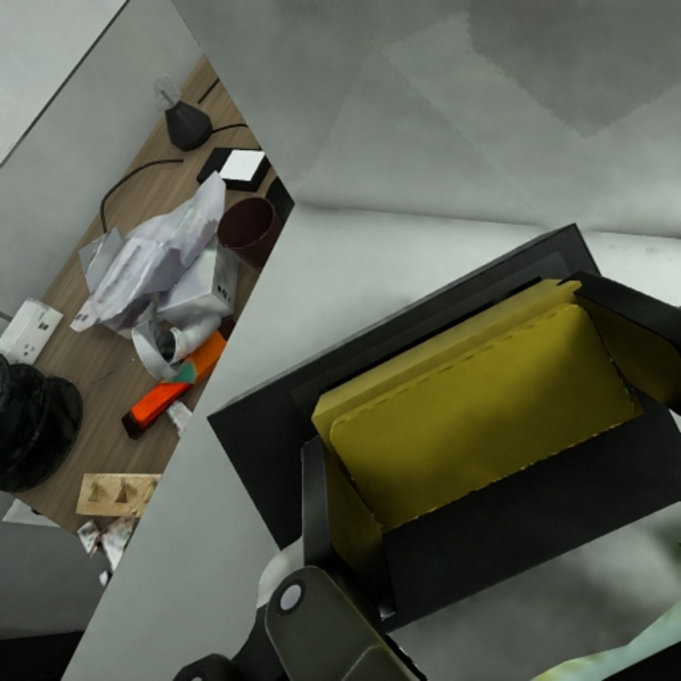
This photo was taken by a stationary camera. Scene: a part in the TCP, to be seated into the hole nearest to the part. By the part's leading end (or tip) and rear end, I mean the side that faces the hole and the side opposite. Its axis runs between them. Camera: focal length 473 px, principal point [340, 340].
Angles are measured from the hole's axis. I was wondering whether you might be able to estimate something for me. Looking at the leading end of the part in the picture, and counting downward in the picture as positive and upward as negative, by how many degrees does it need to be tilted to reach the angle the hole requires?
+4°

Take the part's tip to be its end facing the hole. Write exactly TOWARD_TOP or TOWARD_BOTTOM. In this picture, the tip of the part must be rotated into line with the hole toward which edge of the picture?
TOWARD_BOTTOM
